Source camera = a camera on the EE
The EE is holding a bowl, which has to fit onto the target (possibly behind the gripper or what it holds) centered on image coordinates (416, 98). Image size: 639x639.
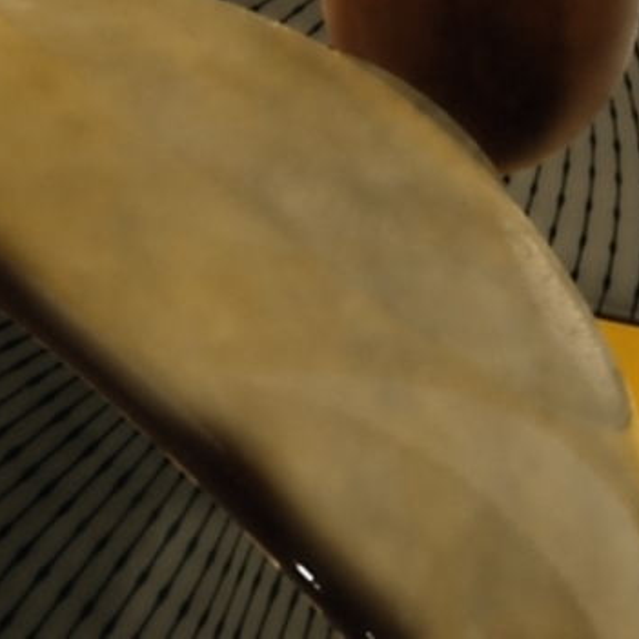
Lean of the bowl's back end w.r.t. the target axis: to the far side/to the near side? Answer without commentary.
Near side
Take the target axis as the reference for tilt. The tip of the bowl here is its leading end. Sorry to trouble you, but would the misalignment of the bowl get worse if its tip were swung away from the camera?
Yes
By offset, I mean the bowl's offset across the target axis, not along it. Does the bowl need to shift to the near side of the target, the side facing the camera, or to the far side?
near
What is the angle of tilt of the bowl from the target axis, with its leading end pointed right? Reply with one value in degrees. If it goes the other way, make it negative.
+5
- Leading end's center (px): [349, 204]
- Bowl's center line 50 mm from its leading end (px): [93, 560]
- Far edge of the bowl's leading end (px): [292, 303]
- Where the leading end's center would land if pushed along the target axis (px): [402, 108]
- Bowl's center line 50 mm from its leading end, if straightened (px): [123, 614]
